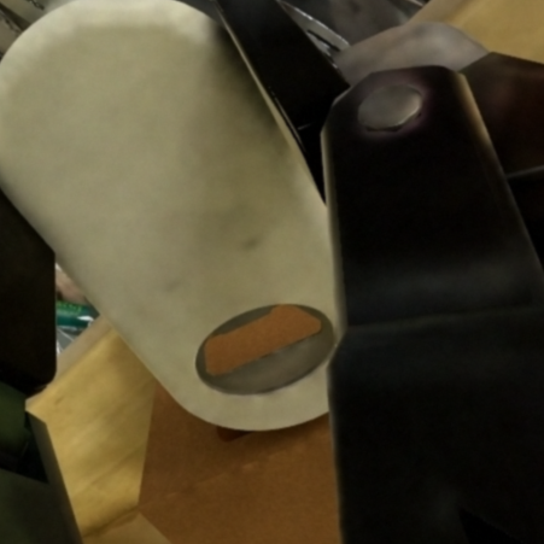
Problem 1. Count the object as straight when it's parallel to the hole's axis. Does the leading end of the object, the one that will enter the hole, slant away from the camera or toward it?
away
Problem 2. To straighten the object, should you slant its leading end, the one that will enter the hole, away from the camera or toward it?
toward
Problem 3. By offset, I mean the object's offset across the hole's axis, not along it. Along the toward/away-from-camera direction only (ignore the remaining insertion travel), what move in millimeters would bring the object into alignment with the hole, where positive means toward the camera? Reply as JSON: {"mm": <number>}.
{"mm": -11.9}
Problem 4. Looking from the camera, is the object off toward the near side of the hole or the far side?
Near side
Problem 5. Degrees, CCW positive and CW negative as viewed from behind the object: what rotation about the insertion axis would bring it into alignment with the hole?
-4°
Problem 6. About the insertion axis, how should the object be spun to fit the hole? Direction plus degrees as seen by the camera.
CW 4°
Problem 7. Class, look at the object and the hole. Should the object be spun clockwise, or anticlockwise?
clockwise
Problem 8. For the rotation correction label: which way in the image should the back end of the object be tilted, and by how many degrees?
Left, 2°
